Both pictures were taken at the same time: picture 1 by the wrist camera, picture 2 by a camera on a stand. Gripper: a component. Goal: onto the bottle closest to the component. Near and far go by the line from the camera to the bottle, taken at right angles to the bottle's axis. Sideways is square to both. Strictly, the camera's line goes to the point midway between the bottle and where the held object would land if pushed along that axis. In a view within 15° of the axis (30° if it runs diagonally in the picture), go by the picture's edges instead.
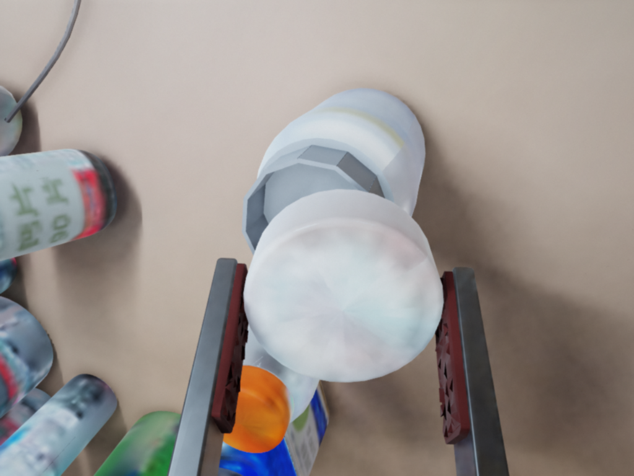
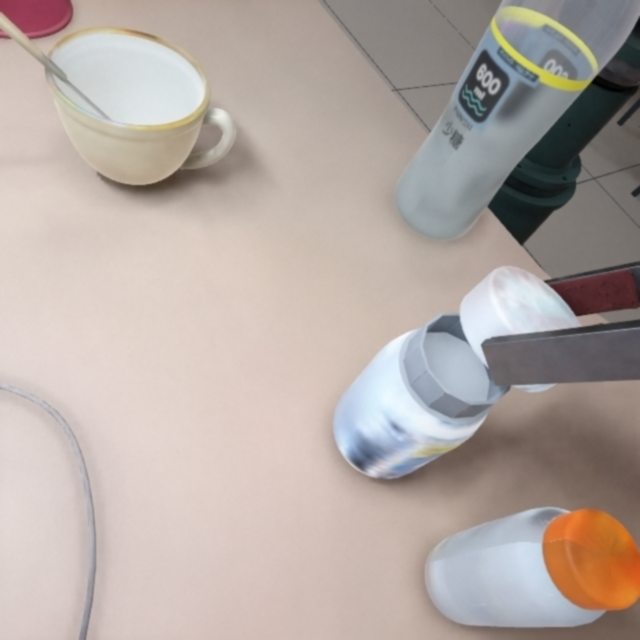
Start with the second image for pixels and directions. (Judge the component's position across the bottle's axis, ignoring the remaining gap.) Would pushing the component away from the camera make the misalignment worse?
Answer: Yes

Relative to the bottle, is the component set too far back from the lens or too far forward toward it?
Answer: Too far back from the lens, 14.0 mm.

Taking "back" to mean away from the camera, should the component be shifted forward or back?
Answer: forward

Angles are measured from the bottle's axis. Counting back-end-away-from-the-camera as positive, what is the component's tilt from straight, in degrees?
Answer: 12 degrees

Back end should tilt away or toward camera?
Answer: toward
